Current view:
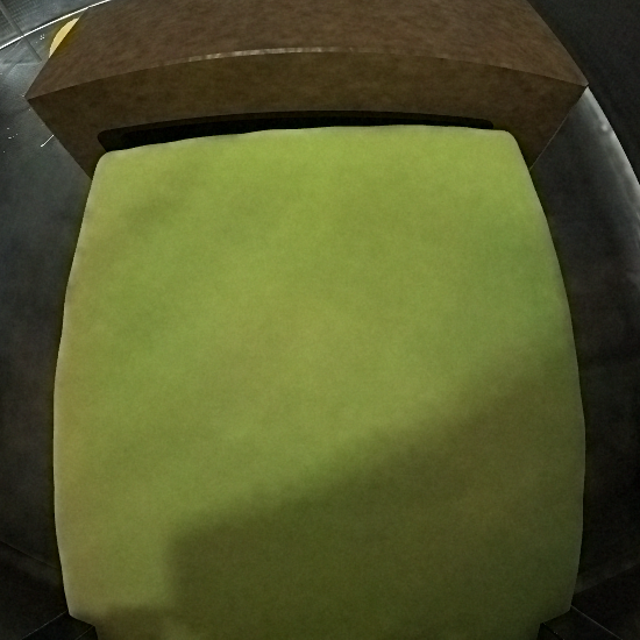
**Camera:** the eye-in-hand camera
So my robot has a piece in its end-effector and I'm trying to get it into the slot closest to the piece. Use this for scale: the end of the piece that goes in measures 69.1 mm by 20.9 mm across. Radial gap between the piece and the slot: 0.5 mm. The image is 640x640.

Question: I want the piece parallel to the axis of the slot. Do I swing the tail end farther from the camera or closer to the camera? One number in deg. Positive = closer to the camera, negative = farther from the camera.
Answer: +0.4
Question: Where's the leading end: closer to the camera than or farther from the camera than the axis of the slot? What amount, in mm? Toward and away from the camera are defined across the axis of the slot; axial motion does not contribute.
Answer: closer, 9.7 mm
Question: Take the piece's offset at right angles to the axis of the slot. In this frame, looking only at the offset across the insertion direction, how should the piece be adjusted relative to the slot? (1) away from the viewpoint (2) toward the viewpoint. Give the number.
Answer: 1
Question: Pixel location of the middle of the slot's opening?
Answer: (291, 154)
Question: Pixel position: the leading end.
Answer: (305, 162)
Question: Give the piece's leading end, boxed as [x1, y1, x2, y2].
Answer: [98, 124, 512, 208]
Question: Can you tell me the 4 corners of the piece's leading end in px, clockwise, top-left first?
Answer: (98, 148), (512, 124), (474, 191), (146, 208)
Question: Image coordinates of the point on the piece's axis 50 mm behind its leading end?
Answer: (315, 486)
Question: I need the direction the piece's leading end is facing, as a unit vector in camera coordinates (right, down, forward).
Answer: [-0.02, -0.93, 0.37]
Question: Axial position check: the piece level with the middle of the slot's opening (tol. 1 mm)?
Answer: no
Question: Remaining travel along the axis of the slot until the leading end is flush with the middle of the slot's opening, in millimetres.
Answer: 9.8 mm
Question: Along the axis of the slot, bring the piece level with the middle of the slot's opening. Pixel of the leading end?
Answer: (306, 122)
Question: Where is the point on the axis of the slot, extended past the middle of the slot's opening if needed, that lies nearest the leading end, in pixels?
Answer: (290, 193)
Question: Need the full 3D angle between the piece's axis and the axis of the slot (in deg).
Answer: 2.1 deg
